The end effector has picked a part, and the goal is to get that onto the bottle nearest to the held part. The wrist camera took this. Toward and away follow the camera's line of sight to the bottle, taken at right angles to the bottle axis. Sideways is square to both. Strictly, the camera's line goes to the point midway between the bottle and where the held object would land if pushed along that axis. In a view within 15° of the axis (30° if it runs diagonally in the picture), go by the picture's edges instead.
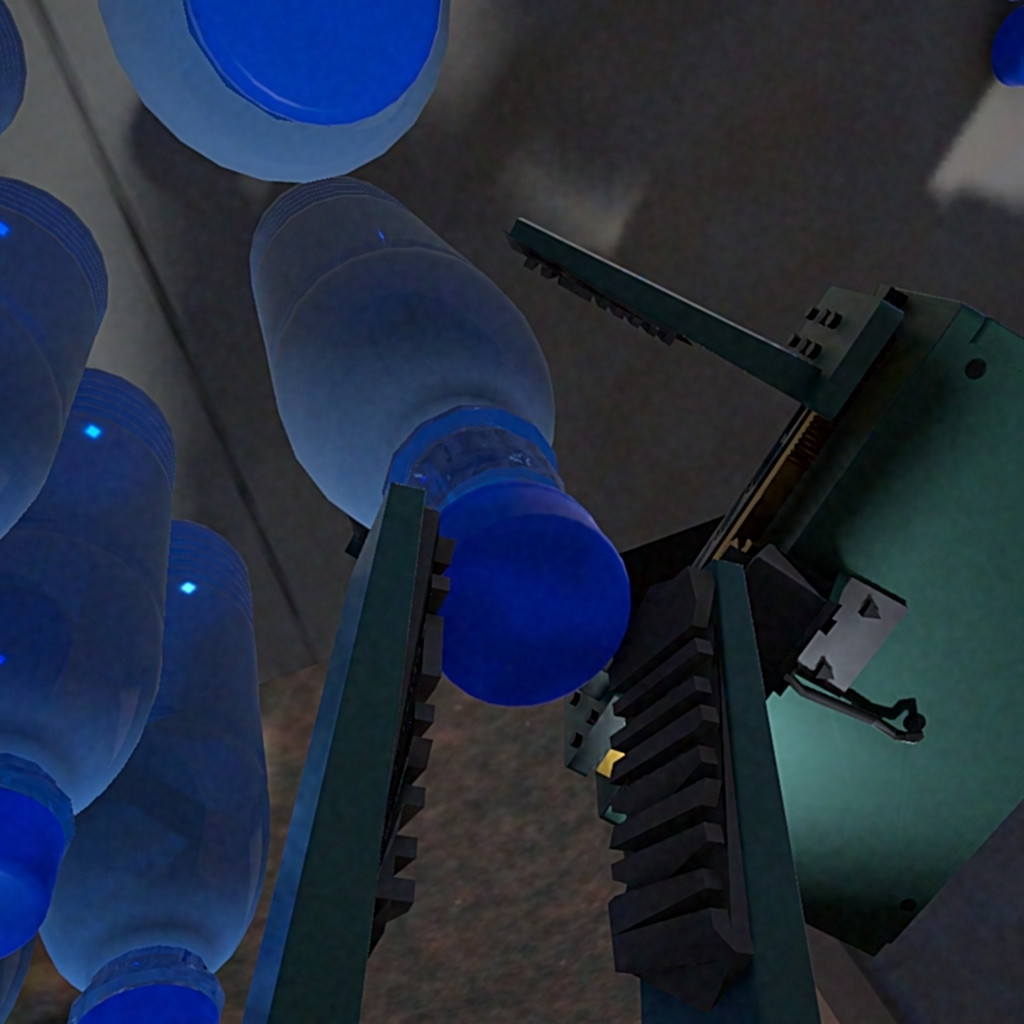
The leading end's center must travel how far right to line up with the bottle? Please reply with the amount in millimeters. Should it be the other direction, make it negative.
2.0

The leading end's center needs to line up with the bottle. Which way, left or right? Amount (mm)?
2.0 mm right

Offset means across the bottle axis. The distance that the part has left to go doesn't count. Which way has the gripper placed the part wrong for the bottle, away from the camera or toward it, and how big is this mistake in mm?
Toward the camera, 2.1 mm.

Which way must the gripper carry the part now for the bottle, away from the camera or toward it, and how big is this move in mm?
Away from the camera, 2.1 mm.

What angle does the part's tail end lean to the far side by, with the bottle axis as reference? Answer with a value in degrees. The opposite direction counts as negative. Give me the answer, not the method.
-8

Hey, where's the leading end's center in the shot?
(508, 575)

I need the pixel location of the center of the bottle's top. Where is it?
(500, 535)

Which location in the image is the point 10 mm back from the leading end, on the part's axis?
(526, 606)

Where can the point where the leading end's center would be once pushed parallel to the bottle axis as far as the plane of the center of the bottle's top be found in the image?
(484, 532)

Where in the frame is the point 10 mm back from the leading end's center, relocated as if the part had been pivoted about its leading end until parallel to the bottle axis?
(530, 614)
